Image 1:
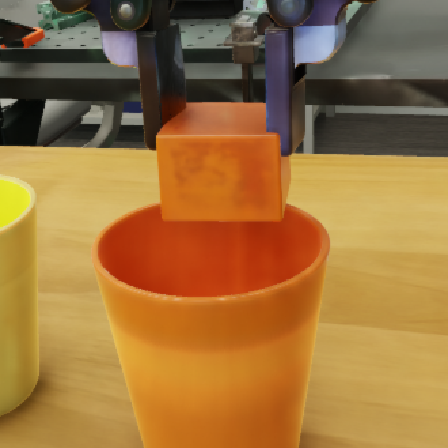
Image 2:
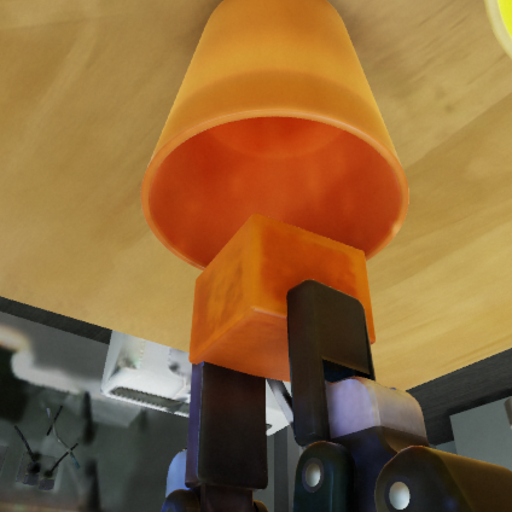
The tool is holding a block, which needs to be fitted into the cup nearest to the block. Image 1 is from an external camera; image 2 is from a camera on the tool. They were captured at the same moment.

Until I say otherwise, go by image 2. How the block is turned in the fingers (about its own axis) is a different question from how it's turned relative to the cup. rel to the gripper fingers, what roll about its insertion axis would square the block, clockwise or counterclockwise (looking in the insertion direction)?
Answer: clockwise
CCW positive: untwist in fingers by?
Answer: -10°
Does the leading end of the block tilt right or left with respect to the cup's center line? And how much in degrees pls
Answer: left, 1°
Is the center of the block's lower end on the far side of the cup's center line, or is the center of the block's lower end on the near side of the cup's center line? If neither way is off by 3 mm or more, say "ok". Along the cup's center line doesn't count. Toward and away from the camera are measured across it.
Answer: far side
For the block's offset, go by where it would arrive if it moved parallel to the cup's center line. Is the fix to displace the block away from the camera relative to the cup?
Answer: No
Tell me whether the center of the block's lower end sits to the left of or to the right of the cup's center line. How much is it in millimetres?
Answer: 0 mm
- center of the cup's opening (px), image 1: [208, 240]
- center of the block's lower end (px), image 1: [229, 200]
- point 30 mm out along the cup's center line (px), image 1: [202, 154]
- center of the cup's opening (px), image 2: [275, 213]
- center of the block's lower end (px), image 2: [277, 265]
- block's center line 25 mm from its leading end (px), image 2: [280, 344]
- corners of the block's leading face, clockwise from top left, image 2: [254, 209], [366, 249], [294, 307], [192, 279]
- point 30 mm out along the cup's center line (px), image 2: [276, 302]
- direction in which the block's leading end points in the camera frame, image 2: [-0.04, -0.80, 0.60]
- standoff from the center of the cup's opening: 12 mm
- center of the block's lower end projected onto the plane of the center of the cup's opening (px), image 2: [276, 231]
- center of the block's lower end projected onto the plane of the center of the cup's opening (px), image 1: [230, 234]
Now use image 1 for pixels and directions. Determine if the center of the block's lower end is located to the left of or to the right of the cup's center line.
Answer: right
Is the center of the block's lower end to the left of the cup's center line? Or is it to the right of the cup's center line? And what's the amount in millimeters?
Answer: right, 8 mm
